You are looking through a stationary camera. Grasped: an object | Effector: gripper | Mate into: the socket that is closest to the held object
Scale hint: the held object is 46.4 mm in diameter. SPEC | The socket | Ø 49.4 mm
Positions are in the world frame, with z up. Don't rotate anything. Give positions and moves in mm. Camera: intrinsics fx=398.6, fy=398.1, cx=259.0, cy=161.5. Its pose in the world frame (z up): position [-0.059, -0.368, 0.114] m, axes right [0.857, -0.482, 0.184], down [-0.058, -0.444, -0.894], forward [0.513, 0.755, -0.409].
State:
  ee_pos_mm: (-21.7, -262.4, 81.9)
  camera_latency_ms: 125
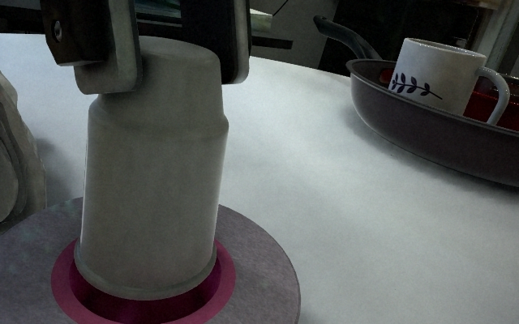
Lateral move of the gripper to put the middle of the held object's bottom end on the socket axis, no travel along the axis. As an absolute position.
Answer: (-22.1, -265.9, 81.9)
